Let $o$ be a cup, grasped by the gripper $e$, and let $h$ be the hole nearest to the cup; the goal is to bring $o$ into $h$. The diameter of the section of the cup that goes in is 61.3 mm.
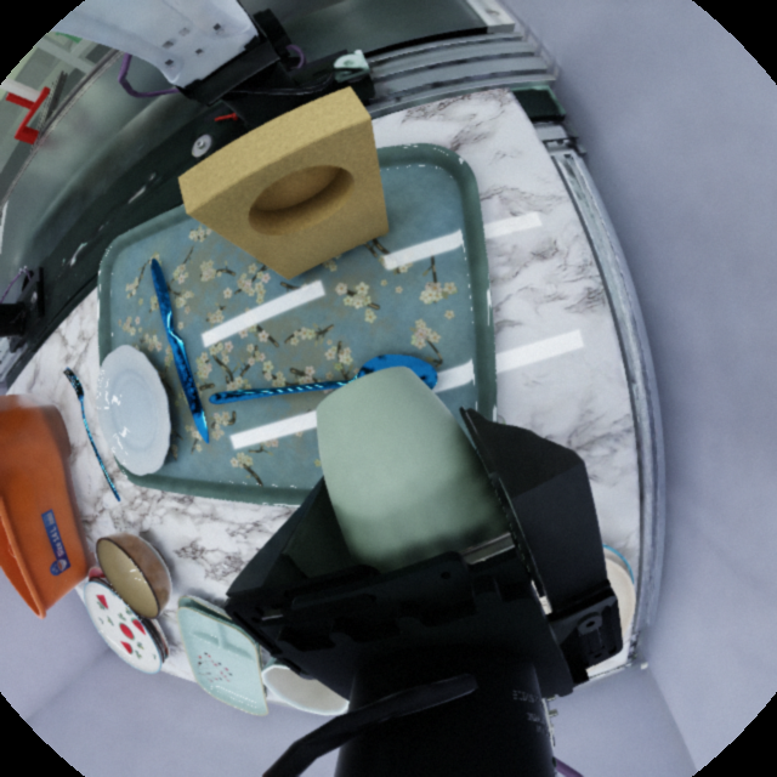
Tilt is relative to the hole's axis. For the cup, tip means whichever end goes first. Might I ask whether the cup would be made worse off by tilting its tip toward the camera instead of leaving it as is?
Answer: No
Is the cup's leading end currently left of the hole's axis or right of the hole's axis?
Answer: Left
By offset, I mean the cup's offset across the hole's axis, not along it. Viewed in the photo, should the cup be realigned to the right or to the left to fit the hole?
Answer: Right
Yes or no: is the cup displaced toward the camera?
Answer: Yes
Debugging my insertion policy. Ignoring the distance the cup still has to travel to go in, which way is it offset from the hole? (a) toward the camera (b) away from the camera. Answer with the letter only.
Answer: a
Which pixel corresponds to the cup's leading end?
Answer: [363, 391]
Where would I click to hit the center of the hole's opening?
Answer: [302, 203]
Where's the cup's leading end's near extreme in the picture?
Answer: [355, 378]
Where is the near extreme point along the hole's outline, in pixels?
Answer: [291, 172]
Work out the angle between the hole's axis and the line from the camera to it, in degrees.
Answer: 58°
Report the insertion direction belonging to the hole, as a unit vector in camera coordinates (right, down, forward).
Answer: [-0.41, -0.91, -0.05]
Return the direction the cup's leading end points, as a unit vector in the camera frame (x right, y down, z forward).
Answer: [-0.42, -0.88, 0.23]
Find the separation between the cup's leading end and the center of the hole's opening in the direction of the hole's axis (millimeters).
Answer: 108.2 mm
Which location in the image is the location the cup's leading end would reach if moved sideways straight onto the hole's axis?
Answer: [382, 382]
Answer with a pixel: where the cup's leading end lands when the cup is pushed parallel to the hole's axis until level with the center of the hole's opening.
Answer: [282, 204]
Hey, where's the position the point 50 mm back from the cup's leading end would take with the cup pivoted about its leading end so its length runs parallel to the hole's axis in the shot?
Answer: [406, 483]
